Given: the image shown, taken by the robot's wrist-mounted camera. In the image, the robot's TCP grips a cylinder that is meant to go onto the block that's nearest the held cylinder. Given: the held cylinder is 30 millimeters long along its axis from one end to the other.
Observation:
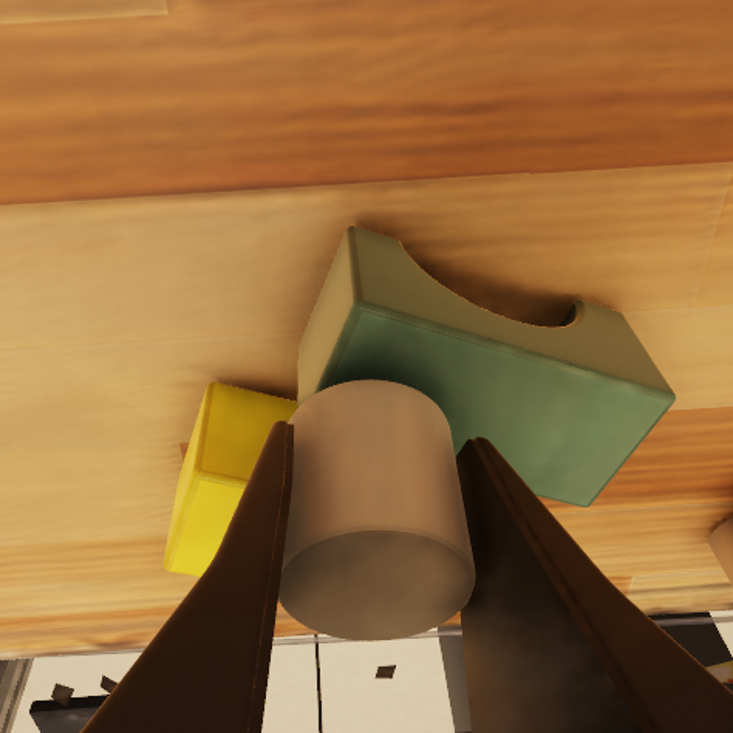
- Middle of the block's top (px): (487,420)
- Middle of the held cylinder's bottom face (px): (367,439)
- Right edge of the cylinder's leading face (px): (449,425)
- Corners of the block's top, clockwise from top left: (356,301), (682,398), (589,512), (295,441)
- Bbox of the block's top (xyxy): [295, 301, 682, 512]
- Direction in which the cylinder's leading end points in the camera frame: [-0.01, -0.65, 0.76]
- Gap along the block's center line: 2.7 mm
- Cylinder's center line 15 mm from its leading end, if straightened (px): (374,504)
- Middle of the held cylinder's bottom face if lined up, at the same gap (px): (490,430)
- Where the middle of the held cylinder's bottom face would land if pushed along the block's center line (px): (366,429)
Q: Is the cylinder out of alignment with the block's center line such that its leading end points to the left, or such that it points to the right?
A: Right
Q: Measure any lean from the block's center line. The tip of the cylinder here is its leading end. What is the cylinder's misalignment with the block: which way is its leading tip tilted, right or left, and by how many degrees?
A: Right, 3 degrees
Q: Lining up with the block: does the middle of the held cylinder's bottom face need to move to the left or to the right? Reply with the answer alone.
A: Right
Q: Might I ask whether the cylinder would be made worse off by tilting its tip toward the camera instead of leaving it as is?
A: Yes
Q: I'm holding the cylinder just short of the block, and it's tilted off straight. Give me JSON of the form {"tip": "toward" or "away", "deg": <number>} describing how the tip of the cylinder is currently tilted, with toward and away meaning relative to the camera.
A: {"tip": "toward", "deg": 3}
